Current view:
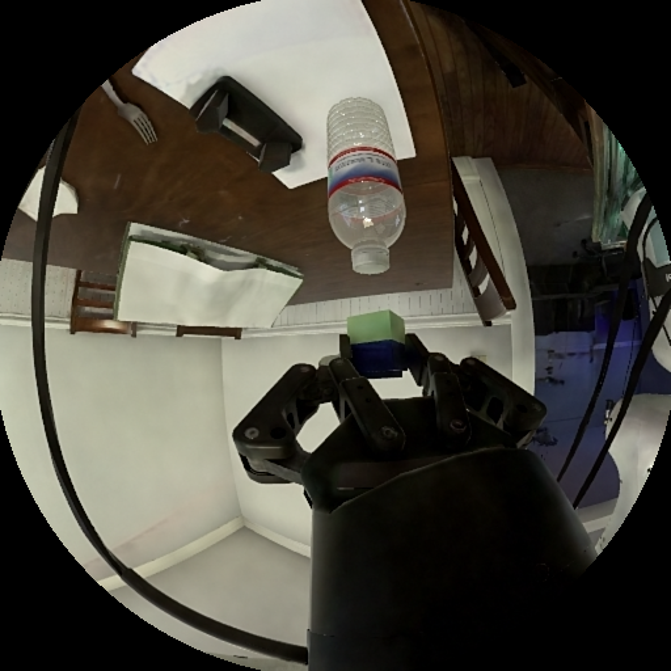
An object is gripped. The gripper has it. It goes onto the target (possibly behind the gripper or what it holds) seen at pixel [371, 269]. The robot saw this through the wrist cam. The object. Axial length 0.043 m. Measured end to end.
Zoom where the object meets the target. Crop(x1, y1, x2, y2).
crop(300, 220, 500, 420)
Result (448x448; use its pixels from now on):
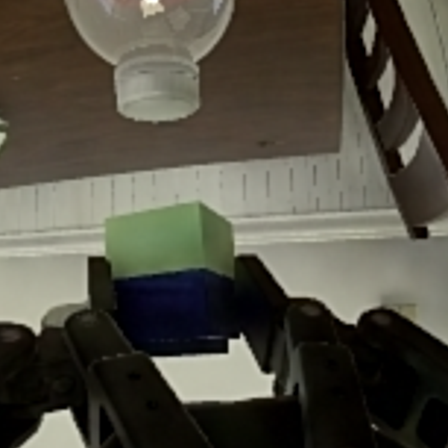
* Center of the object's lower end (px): [170, 220]
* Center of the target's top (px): [159, 110]
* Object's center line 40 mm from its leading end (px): [177, 346]
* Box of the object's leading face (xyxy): [103, 200, 232, 236]
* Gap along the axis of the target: 37 mm
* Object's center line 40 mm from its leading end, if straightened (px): [174, 346]
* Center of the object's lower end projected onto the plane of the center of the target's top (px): [165, 109]
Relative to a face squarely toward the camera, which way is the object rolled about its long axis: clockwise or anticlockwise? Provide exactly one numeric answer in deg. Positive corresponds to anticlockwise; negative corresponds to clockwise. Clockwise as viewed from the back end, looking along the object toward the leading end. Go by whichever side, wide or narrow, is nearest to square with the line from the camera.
23
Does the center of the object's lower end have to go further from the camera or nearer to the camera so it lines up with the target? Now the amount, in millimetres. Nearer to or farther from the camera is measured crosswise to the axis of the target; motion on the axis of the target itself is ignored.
Can't tell exactly from this view: somewhere between 6 mm nearer and 7 mm further. A closer look or another angle would help.
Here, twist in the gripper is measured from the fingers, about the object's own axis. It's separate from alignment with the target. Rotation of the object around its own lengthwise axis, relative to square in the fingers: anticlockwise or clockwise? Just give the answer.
Anticlockwise
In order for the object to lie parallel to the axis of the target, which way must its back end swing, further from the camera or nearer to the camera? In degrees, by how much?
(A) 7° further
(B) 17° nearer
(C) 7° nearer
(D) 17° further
A
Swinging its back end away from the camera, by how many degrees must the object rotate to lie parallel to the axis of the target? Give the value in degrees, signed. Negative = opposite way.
7
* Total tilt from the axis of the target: 7°
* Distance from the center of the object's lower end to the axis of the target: 2 mm
